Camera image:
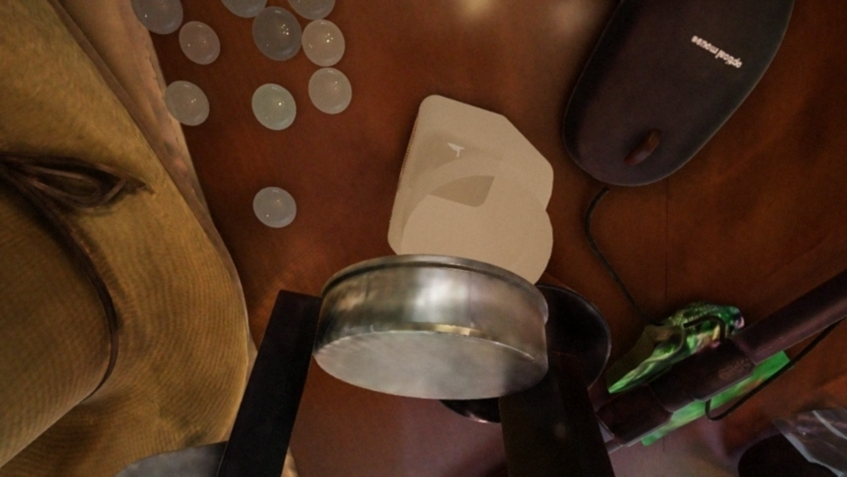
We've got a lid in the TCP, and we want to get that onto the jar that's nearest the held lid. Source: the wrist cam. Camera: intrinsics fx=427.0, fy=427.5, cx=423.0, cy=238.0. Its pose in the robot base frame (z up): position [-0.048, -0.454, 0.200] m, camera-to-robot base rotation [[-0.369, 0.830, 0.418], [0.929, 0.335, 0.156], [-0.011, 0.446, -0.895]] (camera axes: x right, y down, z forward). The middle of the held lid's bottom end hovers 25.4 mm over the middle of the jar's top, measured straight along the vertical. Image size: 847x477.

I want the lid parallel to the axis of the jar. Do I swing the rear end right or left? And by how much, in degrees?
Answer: Right, 8°

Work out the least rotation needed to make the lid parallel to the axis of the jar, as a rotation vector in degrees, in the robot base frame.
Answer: [8, -30, 0]

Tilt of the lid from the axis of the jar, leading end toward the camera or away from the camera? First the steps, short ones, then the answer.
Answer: If it were straight, the lid would be seen about 36° from end-on
It's seen about 67° from end-on
Its rear end leans 67 - 36 = 31° away from the camera, so its leading end points toward the camera
Answer: Toward

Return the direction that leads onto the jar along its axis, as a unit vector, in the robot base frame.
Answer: [0.00, 0.00, -1.00]

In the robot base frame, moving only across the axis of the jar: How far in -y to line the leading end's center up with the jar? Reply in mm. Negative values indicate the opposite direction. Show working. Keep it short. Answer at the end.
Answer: Move right ≈ 11.2 mm, along [-0.49, 0.87, 0.00]
Move away from the camera ≈ 0.9 mm, along [0.87, 0.49, 0.00]
y: 11.2 × 0.87 + 0.9 × 0.49 = 10.2 mm
Answer: -10.2

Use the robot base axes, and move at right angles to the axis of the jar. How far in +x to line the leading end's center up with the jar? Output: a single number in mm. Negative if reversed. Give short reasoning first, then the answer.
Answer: Move right ≈ 11.2 mm, along [-0.49, 0.87, 0.00]
Move away from the camera ≈ 0.9 mm, along [0.87, 0.49, 0.00]
x: 11.2 × -0.49 + 0.9 × 0.87 = -4.7 mm
Answer: -4.7

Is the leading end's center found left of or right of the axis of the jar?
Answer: Left

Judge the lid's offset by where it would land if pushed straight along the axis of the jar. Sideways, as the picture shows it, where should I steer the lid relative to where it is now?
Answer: Further right

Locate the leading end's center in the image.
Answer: [432, 310]

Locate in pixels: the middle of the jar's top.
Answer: [476, 248]

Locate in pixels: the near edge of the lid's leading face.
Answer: [407, 252]

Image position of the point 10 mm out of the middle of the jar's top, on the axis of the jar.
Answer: [480, 269]

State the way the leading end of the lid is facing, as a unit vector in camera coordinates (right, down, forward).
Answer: [0.08, -0.84, 0.54]

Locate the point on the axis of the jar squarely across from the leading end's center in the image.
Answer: [489, 309]

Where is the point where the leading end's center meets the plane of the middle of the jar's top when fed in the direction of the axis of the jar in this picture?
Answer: [431, 250]
